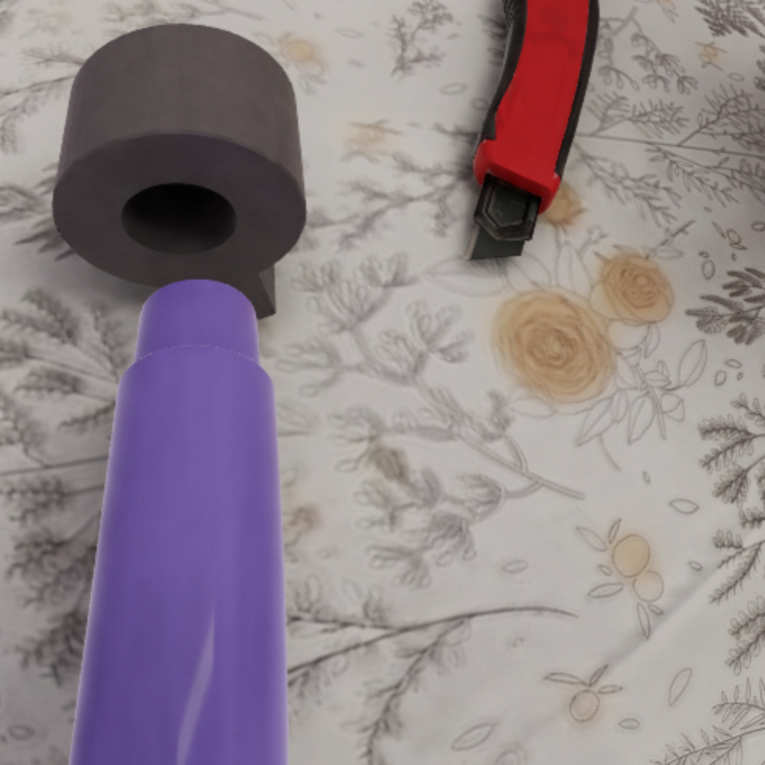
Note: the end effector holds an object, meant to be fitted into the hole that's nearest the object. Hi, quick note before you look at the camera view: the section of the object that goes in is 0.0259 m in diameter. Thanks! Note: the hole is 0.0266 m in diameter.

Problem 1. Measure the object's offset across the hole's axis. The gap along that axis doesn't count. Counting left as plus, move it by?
5 mm
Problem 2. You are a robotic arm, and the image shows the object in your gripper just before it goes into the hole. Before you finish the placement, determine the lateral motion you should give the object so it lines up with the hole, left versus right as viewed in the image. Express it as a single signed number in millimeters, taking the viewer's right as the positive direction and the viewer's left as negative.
-5 mm
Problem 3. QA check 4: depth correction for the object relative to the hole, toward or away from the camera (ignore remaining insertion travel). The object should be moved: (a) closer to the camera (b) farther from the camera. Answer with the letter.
a
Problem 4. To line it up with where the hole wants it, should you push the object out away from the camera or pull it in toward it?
Pull in
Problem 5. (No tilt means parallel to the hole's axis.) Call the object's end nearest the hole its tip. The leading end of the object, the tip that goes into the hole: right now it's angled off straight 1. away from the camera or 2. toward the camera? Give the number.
1
